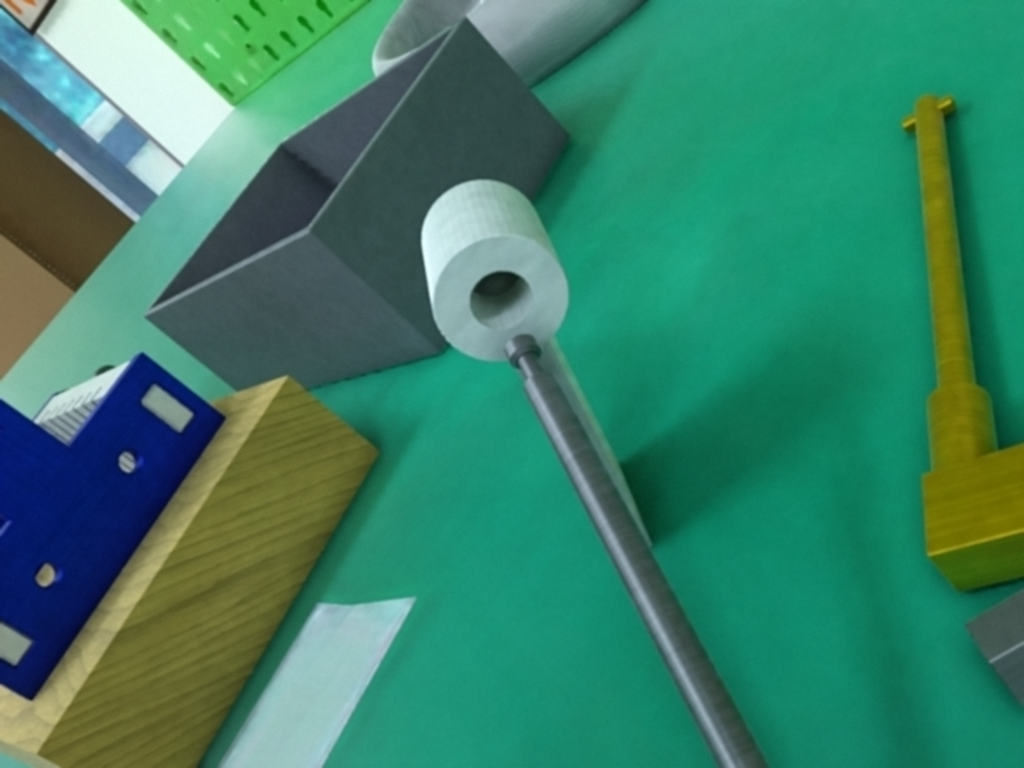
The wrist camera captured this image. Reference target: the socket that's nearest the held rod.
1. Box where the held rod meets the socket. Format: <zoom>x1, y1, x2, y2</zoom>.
<zoom>360, 210, 670, 520</zoom>
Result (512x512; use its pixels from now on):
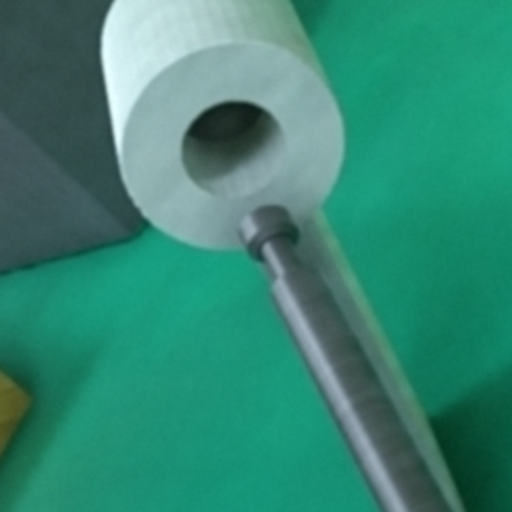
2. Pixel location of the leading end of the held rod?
[261, 220]
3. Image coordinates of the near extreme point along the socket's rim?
[218, 102]
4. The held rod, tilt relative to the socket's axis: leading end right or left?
Left
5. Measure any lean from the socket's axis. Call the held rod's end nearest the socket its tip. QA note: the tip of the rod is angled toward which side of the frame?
Left
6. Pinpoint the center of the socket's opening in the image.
[233, 149]
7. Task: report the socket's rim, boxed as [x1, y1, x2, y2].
[181, 100, 285, 197]
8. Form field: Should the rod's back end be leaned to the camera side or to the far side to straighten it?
The back end should be leaned 22.1° to the camera side.
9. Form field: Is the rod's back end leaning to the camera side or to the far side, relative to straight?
The back end leans 22.1° to the far side.
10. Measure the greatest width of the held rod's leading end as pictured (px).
56 px
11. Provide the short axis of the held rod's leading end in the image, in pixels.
36 px
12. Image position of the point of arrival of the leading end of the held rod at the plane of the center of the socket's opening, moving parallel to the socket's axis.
[257, 207]
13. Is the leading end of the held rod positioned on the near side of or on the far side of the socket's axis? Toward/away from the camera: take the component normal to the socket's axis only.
Far side
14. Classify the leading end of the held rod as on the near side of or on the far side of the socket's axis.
Far side
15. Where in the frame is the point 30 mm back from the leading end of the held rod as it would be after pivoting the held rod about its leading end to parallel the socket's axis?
[307, 361]
